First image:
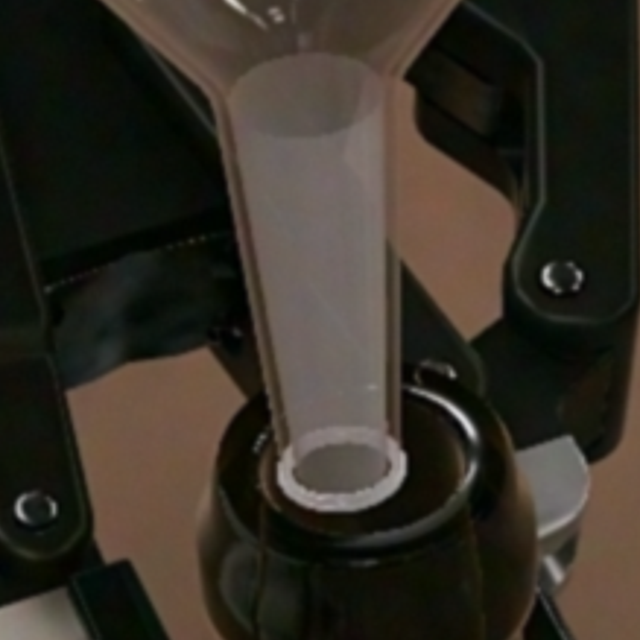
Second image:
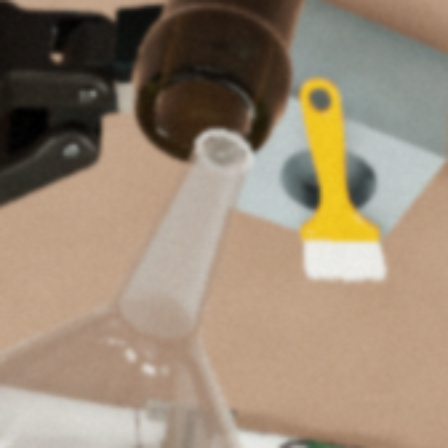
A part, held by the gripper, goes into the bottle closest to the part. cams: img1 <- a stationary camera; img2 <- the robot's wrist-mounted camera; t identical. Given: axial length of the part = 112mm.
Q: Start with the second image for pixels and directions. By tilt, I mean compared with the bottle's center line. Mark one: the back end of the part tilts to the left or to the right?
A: left

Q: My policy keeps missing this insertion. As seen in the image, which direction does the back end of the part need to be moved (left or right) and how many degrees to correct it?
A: Right, 7.5 degrees

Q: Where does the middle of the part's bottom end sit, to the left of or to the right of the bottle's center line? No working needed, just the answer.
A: right

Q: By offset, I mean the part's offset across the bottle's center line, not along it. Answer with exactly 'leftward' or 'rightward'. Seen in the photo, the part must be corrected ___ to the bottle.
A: leftward

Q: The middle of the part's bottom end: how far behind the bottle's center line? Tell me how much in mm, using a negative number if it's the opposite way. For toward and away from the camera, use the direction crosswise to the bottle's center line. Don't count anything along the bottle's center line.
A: 2.9

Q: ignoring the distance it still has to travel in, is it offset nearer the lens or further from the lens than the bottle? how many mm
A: further from the lens, 2.9 mm
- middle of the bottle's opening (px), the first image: (361, 457)
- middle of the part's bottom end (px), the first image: (342, 475)
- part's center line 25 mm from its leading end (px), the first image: (321, 256)
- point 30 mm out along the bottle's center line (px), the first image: (349, 221)
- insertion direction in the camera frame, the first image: [0.04, 0.75, 0.66]
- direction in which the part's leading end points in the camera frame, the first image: [0.08, 0.83, 0.55]
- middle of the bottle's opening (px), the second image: (201, 119)
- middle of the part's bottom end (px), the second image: (225, 149)
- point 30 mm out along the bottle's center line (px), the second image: (172, 231)
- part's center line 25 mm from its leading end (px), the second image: (186, 240)
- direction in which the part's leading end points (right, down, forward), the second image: [0.21, -0.84, 0.51]
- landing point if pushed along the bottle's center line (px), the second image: (228, 135)
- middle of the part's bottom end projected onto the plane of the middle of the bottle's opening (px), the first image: (344, 506)
